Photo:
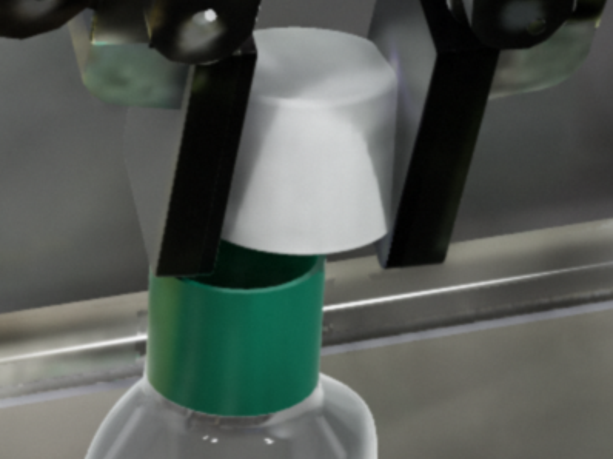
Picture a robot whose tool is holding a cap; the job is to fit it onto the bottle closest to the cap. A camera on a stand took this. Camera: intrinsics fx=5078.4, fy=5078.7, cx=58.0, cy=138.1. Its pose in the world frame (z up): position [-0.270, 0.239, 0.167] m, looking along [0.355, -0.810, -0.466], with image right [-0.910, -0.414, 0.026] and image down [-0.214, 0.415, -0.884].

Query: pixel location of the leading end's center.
(295, 213)

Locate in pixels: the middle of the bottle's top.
(238, 249)

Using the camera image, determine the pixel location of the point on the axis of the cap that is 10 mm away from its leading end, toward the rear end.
(299, 133)

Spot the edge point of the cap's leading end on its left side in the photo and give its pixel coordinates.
(195, 209)

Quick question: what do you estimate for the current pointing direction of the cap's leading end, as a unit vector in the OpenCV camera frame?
[-0.02, 0.92, 0.40]

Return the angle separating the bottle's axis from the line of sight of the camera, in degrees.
61

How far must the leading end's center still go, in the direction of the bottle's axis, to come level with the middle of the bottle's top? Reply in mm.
4 mm

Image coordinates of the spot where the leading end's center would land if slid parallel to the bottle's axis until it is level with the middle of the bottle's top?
(294, 247)

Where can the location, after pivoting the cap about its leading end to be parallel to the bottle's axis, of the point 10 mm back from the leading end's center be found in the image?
(300, 136)

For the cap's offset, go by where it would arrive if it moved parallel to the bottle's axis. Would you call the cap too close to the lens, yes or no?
No

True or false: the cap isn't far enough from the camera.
False

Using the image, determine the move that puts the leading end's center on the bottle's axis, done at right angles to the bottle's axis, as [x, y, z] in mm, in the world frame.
[5.5, 3.5, 0.0]

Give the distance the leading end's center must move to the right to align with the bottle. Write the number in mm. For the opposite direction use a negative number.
-6

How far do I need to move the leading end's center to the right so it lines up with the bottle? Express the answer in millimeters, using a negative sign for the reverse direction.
-6

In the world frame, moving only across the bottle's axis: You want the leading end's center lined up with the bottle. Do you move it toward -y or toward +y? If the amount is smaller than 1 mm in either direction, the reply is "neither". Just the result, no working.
+y

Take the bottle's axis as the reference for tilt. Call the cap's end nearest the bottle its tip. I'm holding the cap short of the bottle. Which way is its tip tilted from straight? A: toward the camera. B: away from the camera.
A

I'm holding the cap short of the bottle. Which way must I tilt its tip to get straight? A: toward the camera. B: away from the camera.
B
